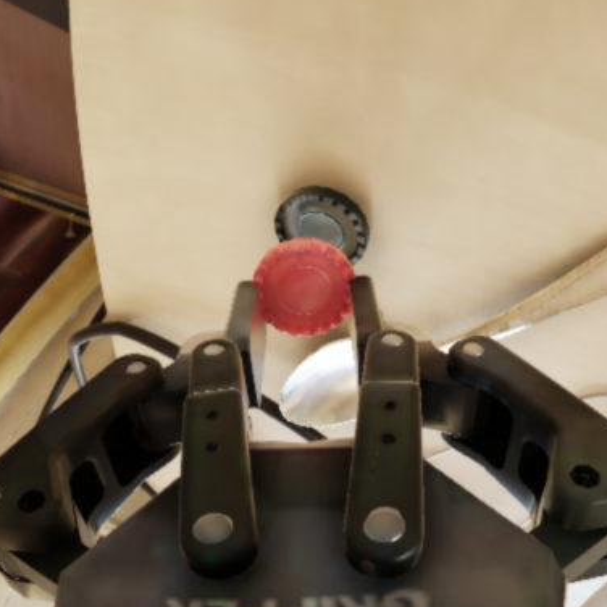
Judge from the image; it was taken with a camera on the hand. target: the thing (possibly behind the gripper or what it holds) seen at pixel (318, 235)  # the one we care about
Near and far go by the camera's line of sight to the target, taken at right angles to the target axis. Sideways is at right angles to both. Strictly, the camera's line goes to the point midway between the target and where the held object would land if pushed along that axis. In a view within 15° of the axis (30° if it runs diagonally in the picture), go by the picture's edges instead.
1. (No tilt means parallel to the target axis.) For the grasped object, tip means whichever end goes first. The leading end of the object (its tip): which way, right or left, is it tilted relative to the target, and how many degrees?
Left, 12.6°

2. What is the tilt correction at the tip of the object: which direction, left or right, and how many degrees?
Right, 12.6°

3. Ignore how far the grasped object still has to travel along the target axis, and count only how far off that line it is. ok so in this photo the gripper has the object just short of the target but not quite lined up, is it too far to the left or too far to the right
too far to the right

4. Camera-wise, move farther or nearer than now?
Nearer

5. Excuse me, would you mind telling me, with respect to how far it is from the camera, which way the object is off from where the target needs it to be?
Too far from the camera

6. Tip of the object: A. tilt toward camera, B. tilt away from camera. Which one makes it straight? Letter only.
A
